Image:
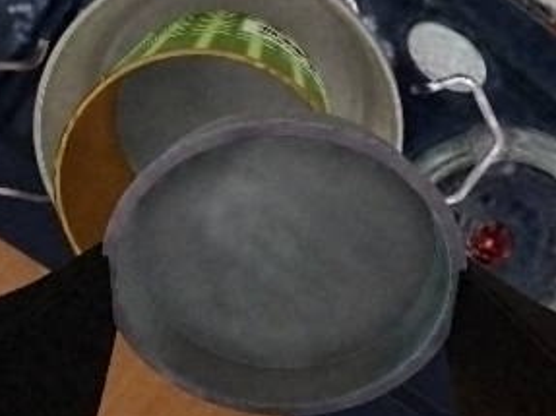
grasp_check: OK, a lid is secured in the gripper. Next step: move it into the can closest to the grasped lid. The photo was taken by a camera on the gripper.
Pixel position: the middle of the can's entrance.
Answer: (201, 192)

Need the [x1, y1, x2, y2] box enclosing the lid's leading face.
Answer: [130, 106, 438, 362]

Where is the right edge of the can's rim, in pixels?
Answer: (342, 210)

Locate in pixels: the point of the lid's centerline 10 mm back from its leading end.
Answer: (282, 281)

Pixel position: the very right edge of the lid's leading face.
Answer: (434, 264)

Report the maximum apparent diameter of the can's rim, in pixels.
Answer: 283

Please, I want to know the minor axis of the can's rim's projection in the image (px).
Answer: 260

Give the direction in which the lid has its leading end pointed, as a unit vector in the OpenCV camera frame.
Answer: [0.02, -0.36, 0.93]

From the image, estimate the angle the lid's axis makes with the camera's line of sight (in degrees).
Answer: 38

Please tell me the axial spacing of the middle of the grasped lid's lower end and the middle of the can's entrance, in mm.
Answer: 15.2

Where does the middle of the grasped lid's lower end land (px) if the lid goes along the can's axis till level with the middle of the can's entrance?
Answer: (282, 208)

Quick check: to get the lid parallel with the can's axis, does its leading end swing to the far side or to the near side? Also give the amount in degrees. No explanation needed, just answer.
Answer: 8° to the far side

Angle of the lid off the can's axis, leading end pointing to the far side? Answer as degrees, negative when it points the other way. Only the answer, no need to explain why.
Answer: -8

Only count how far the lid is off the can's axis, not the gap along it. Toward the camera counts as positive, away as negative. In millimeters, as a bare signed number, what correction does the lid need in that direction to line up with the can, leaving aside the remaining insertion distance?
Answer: 1.4

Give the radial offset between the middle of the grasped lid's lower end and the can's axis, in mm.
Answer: 17.7
